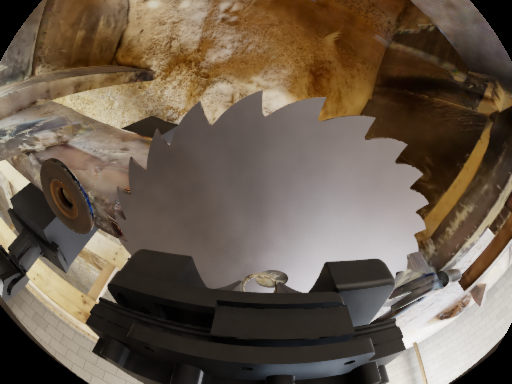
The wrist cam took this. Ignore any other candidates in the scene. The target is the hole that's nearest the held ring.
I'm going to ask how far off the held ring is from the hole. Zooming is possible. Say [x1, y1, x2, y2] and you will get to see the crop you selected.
[220, 220, 330, 330]
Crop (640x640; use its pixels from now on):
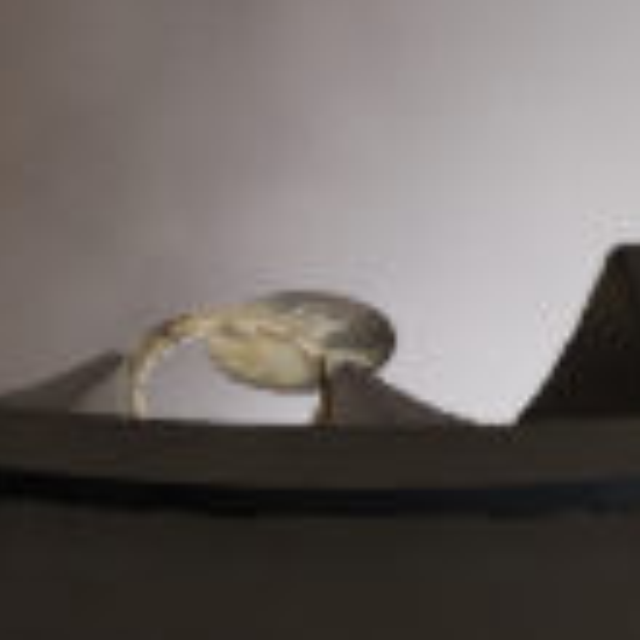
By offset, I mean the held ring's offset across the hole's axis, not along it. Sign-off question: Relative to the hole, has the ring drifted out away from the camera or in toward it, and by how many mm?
In toward the camera, 12 mm
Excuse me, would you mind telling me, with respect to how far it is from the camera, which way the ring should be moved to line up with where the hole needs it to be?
Farther from the camera
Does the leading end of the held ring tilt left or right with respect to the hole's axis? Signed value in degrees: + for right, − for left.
0
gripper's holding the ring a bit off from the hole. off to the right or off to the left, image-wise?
to the left
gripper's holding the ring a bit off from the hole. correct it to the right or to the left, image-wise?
to the right
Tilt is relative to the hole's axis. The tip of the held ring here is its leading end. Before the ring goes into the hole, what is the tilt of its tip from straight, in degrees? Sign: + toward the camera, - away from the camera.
-19°
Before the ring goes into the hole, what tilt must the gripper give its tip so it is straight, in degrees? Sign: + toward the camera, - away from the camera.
+19°
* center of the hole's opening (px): (300, 346)
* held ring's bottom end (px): (230, 390)
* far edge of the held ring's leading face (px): (231, 466)
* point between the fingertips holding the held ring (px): (226, 381)
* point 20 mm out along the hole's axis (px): (300, 454)
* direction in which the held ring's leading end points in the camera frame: [0.05, -0.20, 0.98]
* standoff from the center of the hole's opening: 0.016 m
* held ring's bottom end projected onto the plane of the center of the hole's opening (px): (234, 301)
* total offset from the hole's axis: 0.016 m
